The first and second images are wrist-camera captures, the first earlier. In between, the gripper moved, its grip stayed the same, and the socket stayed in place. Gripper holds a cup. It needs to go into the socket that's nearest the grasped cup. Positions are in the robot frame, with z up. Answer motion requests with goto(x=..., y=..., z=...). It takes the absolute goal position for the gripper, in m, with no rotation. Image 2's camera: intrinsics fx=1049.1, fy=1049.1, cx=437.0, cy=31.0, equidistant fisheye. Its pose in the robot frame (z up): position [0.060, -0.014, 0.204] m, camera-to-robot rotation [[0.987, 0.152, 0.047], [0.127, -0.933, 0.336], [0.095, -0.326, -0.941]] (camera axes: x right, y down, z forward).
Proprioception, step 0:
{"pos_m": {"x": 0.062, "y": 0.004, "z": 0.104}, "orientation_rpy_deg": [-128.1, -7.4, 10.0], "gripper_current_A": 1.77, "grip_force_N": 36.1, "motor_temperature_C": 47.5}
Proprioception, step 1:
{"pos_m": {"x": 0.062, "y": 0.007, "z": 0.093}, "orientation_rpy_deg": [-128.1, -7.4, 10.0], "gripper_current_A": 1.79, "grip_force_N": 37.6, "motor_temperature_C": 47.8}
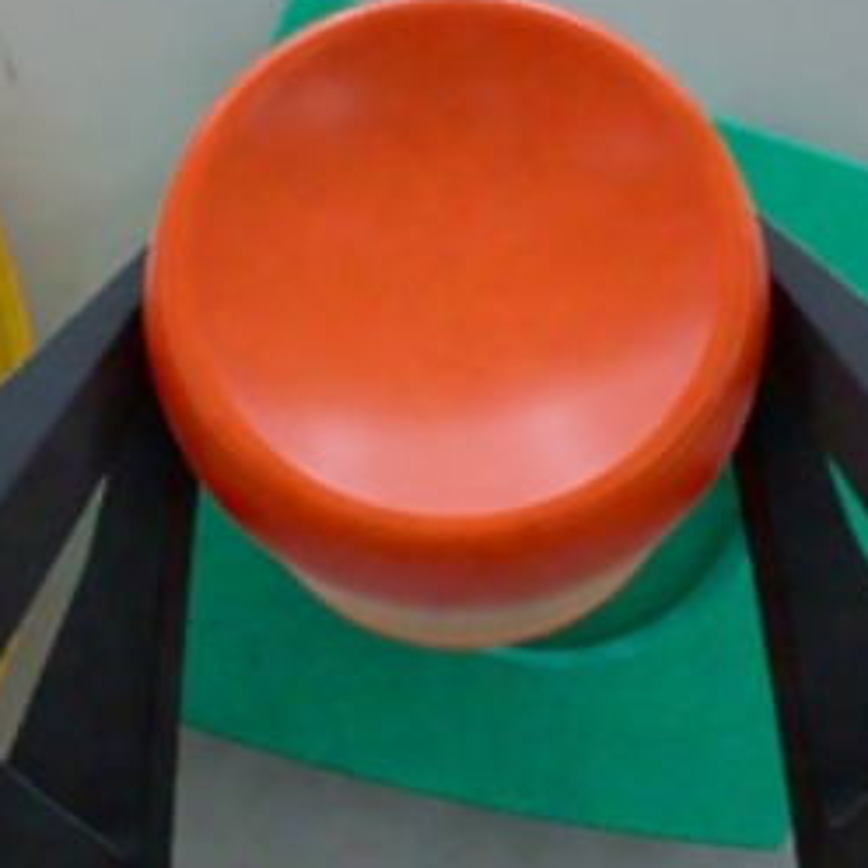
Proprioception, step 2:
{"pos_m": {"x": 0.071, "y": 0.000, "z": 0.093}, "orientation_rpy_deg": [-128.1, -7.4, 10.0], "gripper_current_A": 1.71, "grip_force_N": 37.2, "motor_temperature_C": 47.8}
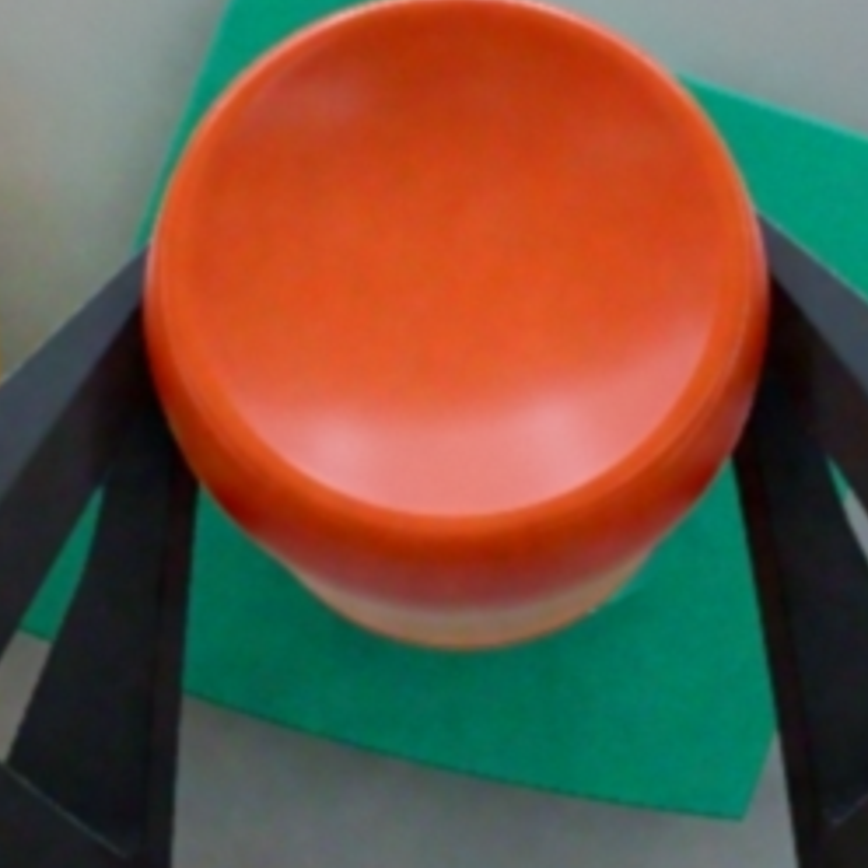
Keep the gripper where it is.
goto(x=0.071, y=0.000, z=0.093)
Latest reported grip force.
37.2 N
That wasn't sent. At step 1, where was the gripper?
{"x": 0.062, "y": 0.007, "z": 0.093}
